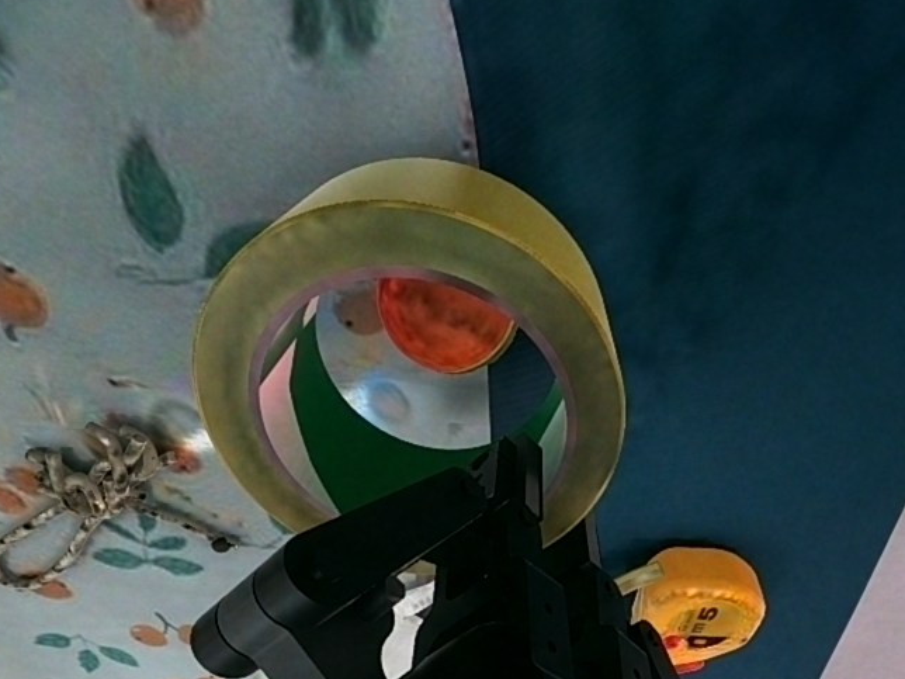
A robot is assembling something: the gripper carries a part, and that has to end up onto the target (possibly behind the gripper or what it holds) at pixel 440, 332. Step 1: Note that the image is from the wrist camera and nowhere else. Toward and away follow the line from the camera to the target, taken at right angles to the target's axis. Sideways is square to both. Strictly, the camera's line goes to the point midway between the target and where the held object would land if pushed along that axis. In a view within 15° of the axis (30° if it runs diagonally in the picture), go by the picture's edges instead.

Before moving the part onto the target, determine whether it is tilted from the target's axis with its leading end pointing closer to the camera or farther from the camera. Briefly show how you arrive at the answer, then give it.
If it were straight, the part would be seen about 30° from end-on
It's seen about 26° from end-on
Its back end leans 30 - 26 = 4° closer to the camera, so its leading end points farther from the camera
=> farther
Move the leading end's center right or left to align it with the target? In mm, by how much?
1.6 mm left
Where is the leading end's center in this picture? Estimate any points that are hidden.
[440, 348]
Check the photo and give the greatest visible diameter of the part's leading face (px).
356
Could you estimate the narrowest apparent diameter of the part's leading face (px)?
312
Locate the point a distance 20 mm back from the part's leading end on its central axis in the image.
[432, 378]
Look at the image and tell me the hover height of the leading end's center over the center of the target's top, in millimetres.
6.3
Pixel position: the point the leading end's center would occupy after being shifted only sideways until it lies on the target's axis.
[437, 342]
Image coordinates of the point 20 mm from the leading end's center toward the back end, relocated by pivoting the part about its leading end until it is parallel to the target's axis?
[430, 383]
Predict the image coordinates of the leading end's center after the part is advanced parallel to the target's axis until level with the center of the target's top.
[443, 339]
